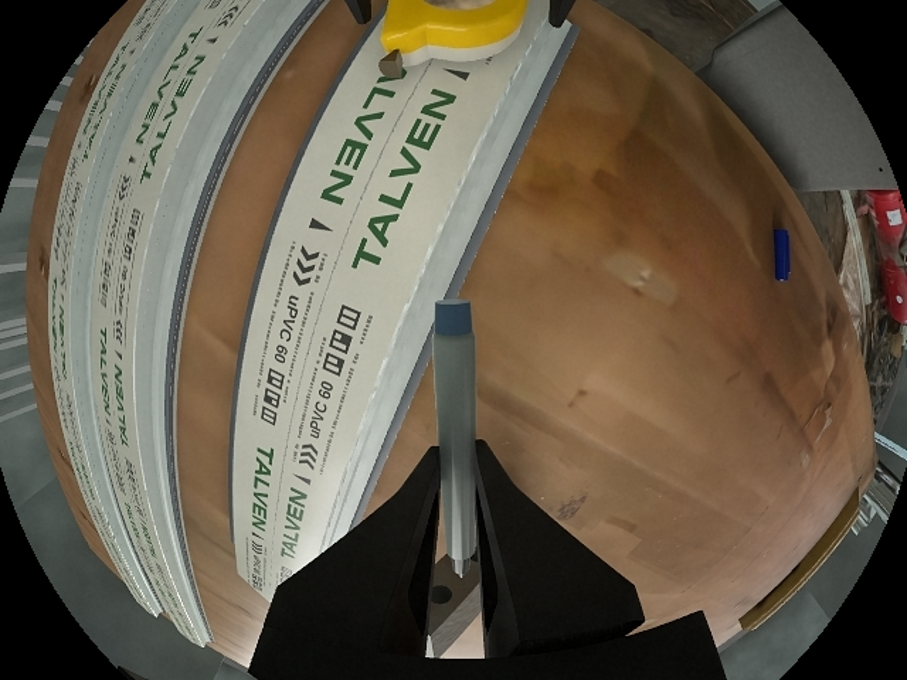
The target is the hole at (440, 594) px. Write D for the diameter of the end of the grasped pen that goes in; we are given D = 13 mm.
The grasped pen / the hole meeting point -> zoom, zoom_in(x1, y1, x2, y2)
zoom_in(340, 470, 550, 680)
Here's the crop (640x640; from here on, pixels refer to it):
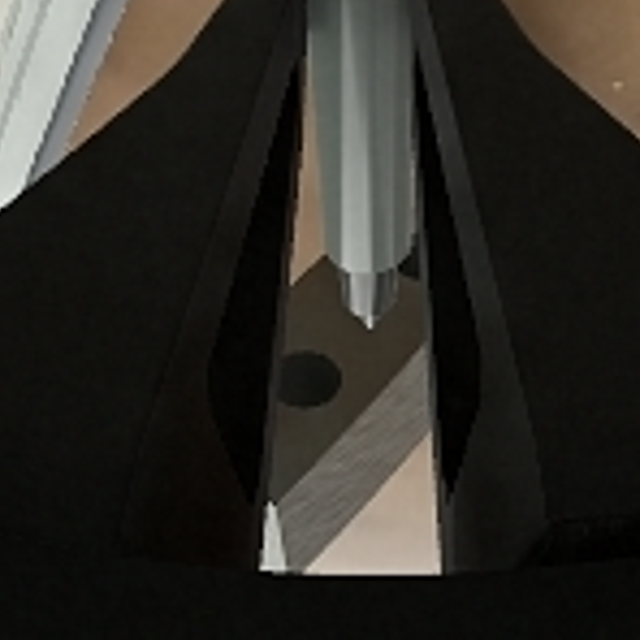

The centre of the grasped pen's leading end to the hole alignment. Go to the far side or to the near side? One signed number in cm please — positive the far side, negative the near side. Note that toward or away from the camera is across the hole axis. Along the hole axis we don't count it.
1.45

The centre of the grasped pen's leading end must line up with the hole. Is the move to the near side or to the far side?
Far side

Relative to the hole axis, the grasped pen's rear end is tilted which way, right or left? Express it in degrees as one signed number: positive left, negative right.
1

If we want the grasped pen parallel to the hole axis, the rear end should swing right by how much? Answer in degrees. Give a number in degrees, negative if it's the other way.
1
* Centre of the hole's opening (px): (305, 379)
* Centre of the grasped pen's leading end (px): (370, 324)
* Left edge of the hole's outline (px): (268, 379)
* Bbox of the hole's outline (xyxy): [268, 351, 342, 408]
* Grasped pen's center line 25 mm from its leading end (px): (367, 236)
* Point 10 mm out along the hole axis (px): (303, 356)
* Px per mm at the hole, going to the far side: 3.9
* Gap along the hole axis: 4.39 cm
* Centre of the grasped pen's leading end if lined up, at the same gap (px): (295, 260)
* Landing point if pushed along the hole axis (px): (368, 435)
